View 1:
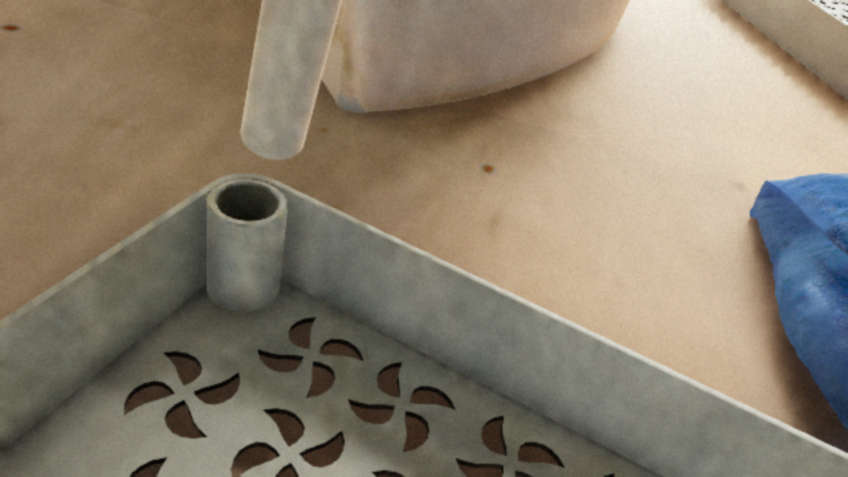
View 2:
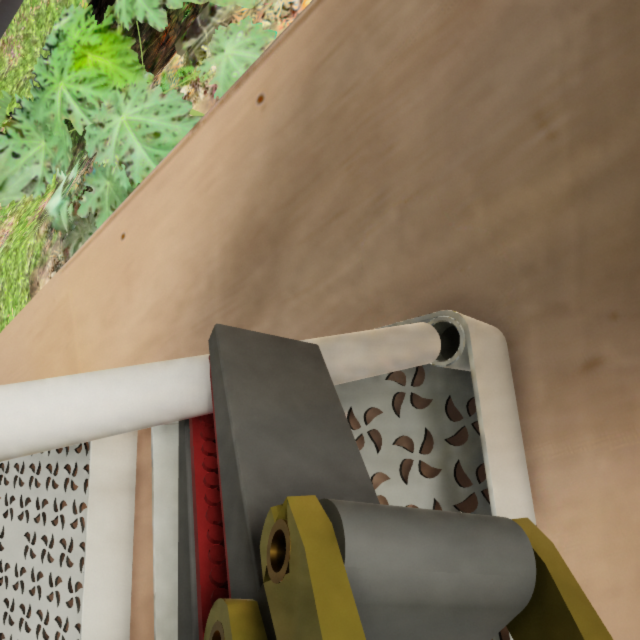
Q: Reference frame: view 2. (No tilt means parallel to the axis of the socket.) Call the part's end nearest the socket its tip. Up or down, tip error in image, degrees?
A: Up 13°

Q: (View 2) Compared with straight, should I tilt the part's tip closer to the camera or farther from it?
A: Farther from the camera.

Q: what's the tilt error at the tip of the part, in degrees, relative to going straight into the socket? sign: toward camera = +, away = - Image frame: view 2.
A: +2°

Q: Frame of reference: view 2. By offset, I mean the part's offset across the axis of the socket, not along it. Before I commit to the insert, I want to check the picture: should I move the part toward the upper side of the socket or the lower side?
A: Move it toward the upper side in the picture.

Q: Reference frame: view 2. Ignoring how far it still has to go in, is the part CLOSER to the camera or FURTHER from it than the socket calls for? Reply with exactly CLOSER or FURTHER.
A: CLOSER

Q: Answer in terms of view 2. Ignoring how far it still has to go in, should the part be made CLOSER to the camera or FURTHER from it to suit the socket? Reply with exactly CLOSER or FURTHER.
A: FURTHER
